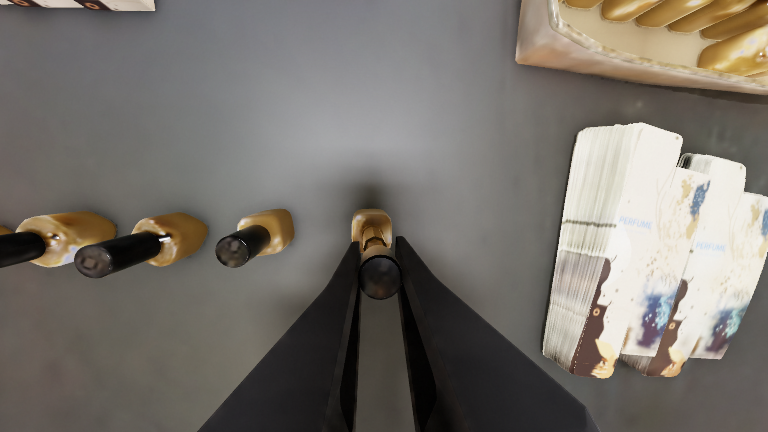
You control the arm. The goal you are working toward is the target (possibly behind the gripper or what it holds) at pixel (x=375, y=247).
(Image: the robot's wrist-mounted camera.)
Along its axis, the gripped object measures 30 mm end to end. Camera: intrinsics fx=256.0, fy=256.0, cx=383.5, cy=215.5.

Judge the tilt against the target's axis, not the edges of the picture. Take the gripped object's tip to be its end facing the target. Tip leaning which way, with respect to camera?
Away from the camera.
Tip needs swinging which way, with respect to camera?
Toward the camera.
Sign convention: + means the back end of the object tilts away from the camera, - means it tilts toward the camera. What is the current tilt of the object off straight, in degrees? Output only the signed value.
-8.5
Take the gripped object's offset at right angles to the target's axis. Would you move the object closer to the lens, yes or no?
Yes
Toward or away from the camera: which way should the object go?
Toward the camera
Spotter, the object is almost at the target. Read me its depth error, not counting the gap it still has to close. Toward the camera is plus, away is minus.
-3.7 mm
